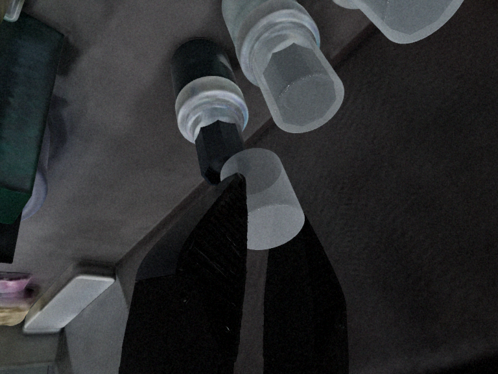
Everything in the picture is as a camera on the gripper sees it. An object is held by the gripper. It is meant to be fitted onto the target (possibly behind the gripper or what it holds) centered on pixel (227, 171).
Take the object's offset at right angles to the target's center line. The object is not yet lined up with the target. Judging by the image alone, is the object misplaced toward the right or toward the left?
Toward the right
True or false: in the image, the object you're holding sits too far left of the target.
False
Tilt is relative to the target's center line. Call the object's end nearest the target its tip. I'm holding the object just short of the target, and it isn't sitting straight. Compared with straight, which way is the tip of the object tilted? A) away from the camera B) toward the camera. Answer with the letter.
A
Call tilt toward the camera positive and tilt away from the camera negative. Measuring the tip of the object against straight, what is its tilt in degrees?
-8.3°
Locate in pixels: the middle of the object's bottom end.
(251, 173)
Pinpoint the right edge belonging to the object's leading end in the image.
(281, 164)
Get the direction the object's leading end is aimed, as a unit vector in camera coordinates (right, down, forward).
[-0.21, -0.70, 0.68]
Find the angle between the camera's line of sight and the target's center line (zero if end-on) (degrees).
51.3
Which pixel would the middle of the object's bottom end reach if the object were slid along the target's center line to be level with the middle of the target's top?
(249, 166)
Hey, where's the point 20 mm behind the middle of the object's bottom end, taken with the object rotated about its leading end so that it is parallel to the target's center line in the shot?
(261, 206)
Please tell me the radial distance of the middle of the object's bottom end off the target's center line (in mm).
11.6
